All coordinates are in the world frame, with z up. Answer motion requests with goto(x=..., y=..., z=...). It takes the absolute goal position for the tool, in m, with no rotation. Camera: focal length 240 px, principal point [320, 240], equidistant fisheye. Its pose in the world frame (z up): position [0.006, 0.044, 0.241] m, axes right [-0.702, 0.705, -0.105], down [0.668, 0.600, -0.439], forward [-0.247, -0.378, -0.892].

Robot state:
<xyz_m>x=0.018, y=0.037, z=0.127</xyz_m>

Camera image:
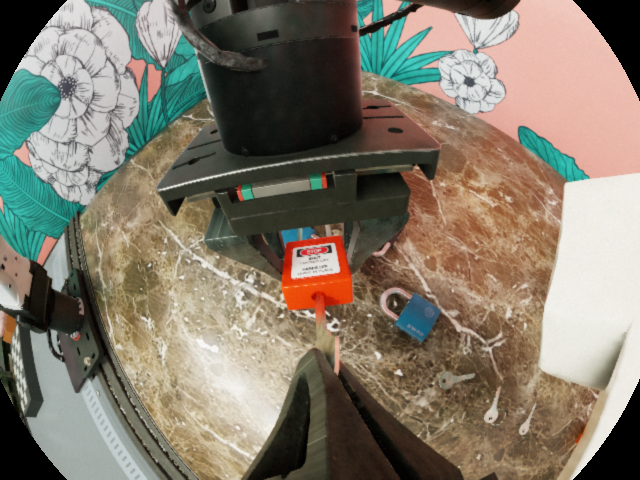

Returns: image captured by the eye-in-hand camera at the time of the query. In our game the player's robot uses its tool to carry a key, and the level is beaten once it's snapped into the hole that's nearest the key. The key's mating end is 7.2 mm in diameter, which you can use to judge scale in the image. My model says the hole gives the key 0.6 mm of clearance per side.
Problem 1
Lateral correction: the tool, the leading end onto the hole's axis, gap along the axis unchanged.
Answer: goto(x=0.018, y=0.037, z=0.127)
